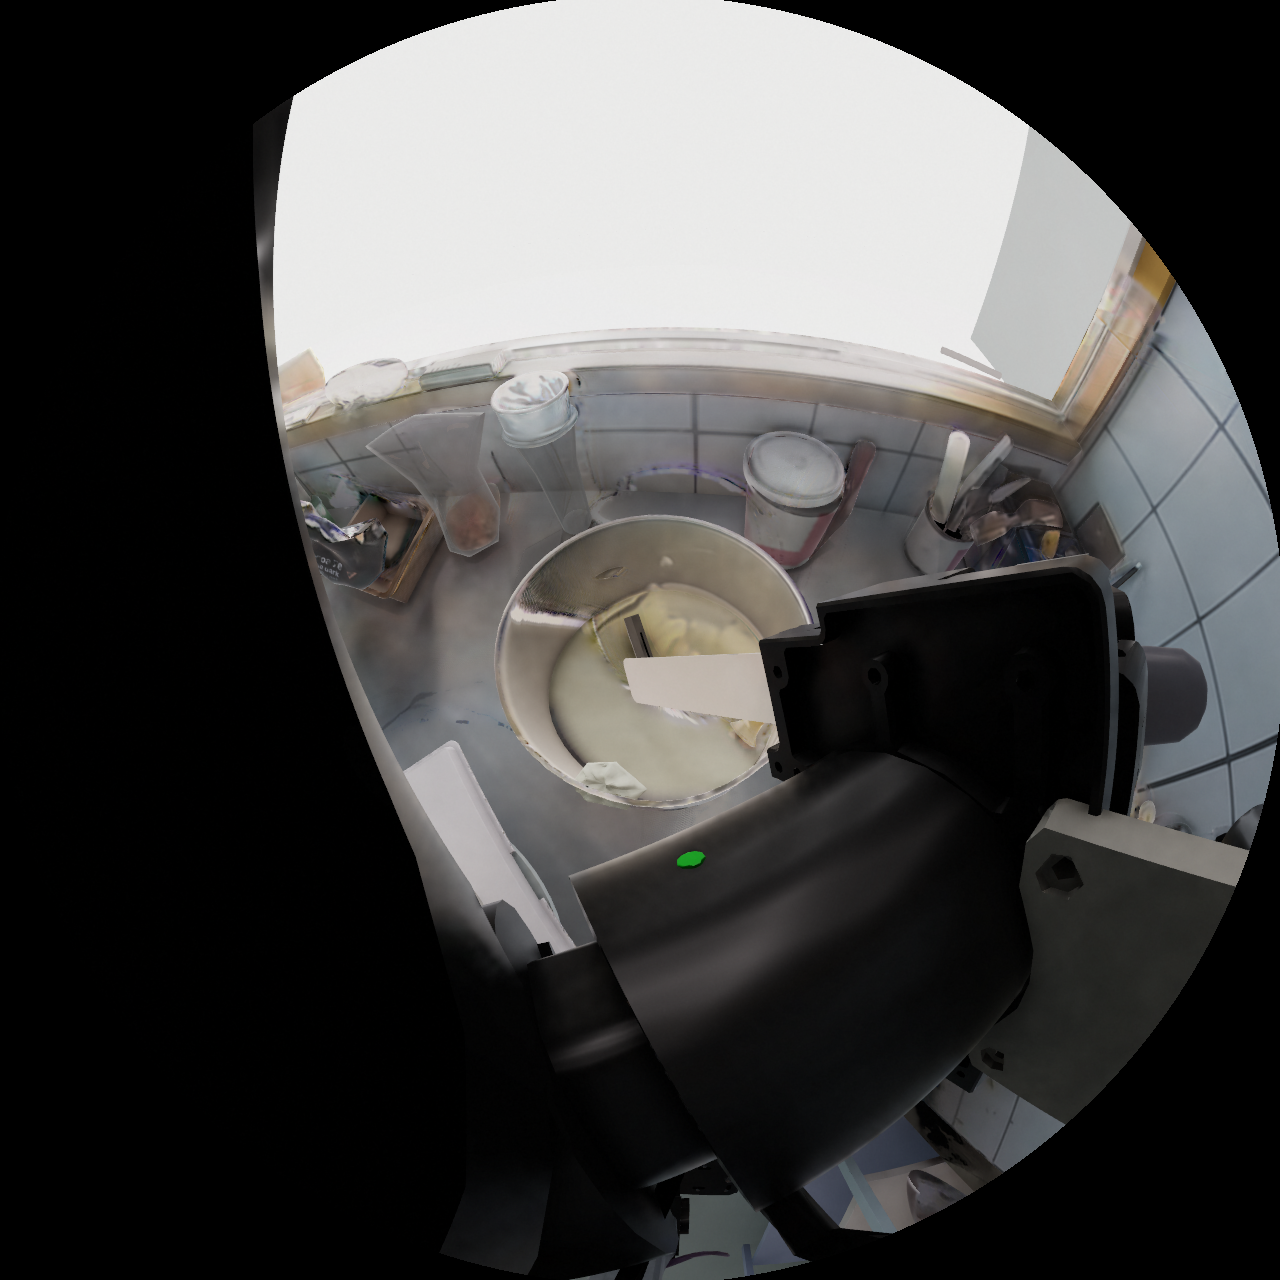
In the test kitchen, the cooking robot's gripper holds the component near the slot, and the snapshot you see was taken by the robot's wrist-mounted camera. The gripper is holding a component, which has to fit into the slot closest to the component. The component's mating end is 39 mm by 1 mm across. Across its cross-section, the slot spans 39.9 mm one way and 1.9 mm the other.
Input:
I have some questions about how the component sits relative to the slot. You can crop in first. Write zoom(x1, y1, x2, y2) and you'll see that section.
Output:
zoom(560, 580, 750, 770)
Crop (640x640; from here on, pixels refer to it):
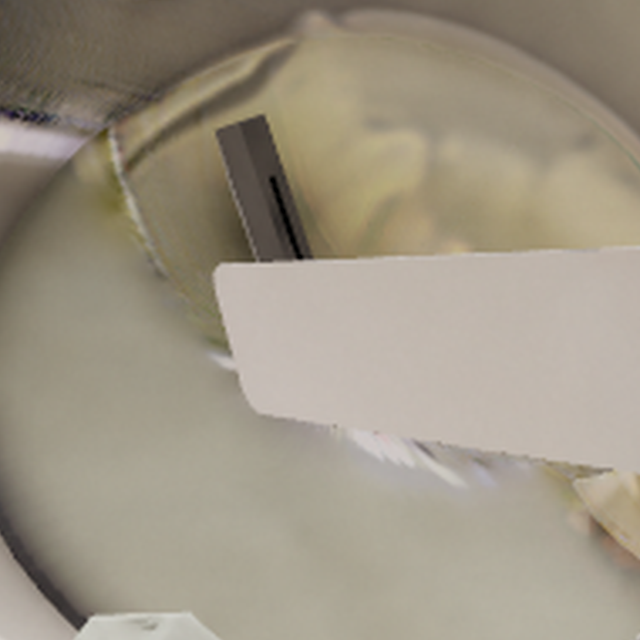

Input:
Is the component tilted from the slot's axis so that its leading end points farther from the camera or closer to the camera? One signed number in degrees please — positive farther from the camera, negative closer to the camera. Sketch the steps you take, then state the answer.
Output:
If it were straight, the component would be seen about 25° from end-on
It's seen about 24° from end-on
Its back end leans 25 - 24 = 1° closer to the camera, so its leading end points farther from the camera
Final answer: 1

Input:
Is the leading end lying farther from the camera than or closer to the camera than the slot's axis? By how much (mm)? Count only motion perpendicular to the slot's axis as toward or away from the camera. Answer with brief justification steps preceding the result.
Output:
Leading end at [229, 338], slot at [295, 247]
Gap along the axis ≈ 8.2 mm
Pushed straight in, it lands at [216, 338]
Its miss has a component of 87.2 px closer to the camera
Scale that way ≈ 3.43 px/mm
Offset = 87.2 / 3.43 = 25.4 mm
Final answer: 25.4 mm closer

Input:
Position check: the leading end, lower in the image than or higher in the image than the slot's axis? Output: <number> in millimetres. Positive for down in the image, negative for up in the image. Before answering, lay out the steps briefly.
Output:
Leading end at [229, 338], slot at [295, 247]
Gap along the axis ≈ 8.2 mm
Pushed straight in, it lands at [216, 338]
Its miss has a component of 83.8 px down in the image
Scale that way ≈ 3.81 px/mm
Offset = 83.8 / 3.81 = 22.0 mm
Final answer: 22.0
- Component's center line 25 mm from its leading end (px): [273, 341]
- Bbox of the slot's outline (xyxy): [268, 175, 322, 318]
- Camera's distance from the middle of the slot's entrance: 39.9 cm
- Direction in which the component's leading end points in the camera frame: [-0.44, 0.05, 0.90]
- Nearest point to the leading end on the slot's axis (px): [309, 245]
